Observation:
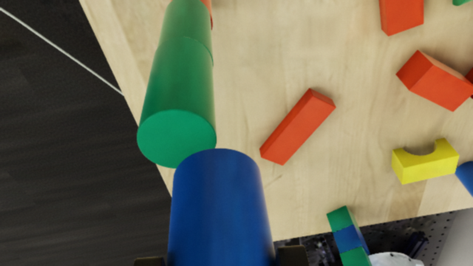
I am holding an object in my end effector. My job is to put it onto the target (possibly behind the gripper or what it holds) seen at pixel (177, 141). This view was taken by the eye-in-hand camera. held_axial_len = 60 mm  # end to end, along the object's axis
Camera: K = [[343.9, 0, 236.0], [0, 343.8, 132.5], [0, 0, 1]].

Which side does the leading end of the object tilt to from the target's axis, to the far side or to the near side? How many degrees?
Near side, 1°
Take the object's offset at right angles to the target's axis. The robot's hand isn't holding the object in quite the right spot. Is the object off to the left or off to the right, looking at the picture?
It's off to the right.
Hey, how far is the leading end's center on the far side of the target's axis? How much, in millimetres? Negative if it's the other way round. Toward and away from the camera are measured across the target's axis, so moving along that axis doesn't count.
0.7
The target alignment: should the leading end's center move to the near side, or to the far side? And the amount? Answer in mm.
Near side, 0.7 mm
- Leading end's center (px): [217, 178]
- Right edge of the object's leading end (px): [260, 178]
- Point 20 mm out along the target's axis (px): [174, 182]
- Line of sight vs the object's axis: 48°
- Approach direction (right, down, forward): [-0.08, -0.64, 0.76]
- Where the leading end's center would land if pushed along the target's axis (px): [215, 143]
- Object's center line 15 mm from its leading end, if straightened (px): [219, 215]
